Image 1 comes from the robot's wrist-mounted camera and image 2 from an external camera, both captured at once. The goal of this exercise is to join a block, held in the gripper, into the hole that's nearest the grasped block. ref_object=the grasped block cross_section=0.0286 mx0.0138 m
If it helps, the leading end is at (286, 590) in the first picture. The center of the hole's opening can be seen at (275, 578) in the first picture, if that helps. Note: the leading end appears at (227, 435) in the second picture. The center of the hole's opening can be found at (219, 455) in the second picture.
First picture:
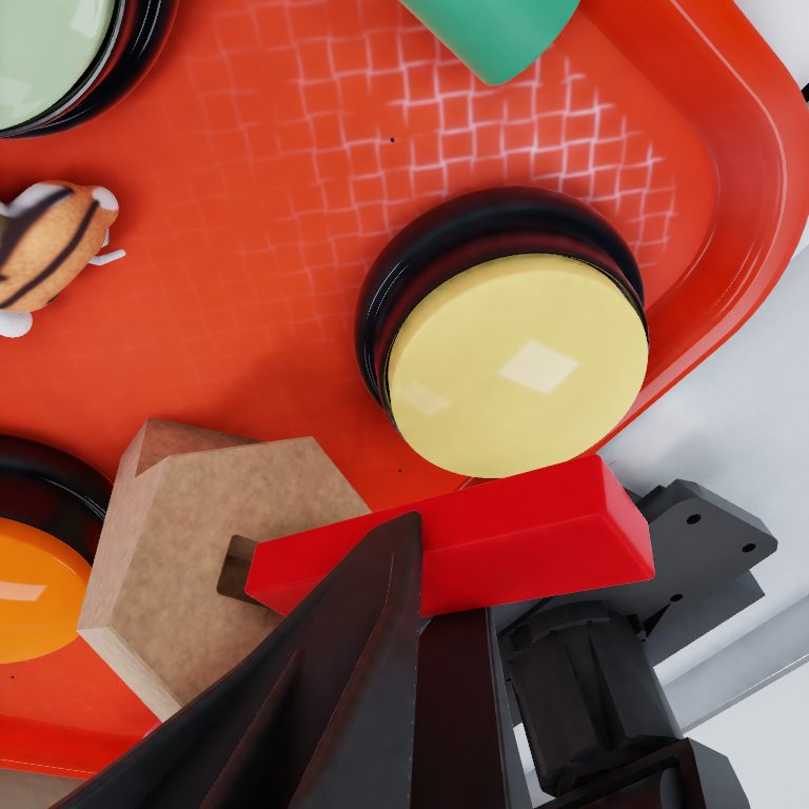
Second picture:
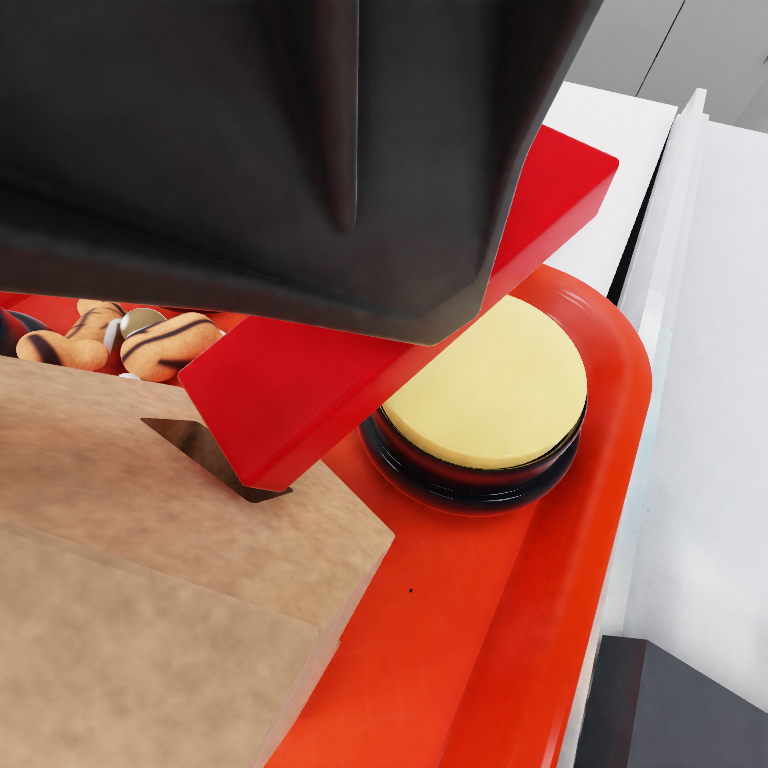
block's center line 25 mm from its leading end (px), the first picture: (363, 574)
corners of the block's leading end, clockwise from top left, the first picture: (254, 541), (325, 588), (316, 637), (240, 593)
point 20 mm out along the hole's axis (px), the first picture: (312, 572)
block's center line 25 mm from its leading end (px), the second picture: (325, 352)
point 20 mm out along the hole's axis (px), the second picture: (268, 370)
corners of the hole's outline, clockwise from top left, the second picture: (136, 417), (197, 420), (295, 491), (251, 504)
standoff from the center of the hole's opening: 5 mm
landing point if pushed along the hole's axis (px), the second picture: (213, 460)
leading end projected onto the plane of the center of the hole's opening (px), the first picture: (276, 592)
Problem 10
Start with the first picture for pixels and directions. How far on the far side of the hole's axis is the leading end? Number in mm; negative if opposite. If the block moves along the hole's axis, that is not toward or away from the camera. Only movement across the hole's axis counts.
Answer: 0
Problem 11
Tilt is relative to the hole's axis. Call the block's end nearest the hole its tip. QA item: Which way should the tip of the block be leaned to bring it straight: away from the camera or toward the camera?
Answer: The tip should be leaned 20.2° away from the camera.
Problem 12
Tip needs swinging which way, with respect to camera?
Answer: Away from the camera.
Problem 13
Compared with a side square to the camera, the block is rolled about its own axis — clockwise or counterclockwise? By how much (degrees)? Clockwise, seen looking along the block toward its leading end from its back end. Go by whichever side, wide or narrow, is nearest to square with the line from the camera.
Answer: 31.7° clockwise
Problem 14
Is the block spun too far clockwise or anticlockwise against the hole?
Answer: clockwise
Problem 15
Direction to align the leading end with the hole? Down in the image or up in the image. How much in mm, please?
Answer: 3 mm up
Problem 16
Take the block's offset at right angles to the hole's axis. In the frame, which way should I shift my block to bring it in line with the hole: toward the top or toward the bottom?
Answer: top
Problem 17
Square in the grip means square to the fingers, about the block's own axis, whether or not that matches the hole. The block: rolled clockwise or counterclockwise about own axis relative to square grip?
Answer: counterclockwise
